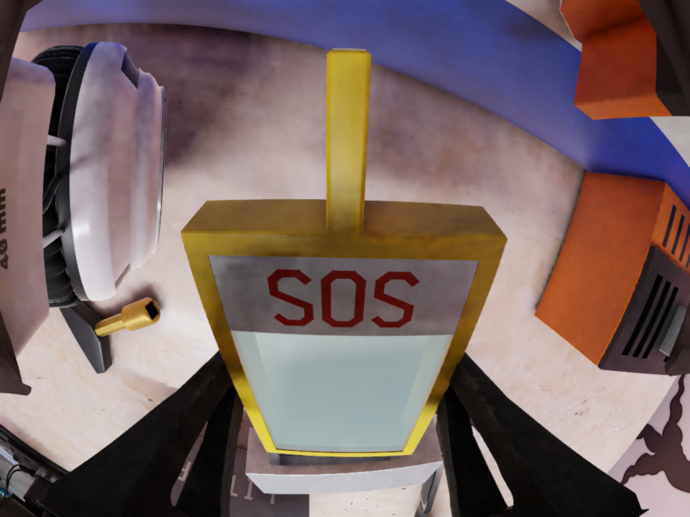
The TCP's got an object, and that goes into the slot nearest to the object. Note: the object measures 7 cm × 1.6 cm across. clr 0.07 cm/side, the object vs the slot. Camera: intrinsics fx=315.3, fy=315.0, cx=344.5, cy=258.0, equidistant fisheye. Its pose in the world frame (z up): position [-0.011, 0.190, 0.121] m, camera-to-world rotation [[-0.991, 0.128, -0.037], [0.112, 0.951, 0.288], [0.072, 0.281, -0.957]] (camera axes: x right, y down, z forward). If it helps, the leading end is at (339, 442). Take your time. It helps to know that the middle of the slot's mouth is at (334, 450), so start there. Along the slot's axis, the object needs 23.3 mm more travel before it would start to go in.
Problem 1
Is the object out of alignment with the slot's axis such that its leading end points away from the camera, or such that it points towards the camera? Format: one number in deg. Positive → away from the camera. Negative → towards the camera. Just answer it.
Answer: -1
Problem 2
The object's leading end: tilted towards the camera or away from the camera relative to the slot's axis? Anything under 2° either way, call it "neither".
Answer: neither
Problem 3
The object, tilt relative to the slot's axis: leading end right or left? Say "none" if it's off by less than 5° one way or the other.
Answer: none
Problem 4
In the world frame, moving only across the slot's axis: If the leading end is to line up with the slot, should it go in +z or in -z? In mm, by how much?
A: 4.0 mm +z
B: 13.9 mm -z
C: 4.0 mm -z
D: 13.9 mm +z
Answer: C
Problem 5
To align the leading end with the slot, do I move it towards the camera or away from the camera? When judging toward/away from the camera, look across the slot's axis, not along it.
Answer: Away
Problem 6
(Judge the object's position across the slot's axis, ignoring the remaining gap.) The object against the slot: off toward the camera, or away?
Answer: toward the camera
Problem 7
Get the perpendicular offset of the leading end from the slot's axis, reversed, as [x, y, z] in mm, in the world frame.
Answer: [2.4, -1.6, -4.0]
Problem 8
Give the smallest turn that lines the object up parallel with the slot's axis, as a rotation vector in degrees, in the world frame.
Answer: [-1, 0, 1]
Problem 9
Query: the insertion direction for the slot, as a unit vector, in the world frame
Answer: [0.09, 0.94, -0.32]
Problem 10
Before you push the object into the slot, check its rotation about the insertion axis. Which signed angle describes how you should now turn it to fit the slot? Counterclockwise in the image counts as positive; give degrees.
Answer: +4°
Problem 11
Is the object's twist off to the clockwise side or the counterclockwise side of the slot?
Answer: clockwise
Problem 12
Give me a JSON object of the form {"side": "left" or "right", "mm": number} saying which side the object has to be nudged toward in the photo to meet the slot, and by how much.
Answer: {"side": "left", "mm": 2.7}
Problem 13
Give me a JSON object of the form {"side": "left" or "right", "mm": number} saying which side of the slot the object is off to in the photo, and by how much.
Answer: {"side": "right", "mm": 2.7}
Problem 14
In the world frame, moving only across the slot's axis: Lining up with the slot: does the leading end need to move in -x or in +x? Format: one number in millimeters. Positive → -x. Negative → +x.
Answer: -2.4
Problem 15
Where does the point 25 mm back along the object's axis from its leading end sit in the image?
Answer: (339, 421)
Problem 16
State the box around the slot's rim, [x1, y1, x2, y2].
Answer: [269, 431, 401, 465]
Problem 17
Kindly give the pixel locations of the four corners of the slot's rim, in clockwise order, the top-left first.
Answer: (270, 437), (396, 431), (401, 458), (269, 465)
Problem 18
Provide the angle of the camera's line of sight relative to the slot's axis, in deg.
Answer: 20
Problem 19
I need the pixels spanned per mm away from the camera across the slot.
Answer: 1.6
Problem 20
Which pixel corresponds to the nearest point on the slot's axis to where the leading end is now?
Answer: (333, 435)
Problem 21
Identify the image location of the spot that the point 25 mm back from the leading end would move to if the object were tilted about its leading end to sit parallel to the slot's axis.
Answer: (339, 421)
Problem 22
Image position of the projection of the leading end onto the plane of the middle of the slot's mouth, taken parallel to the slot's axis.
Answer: (339, 457)
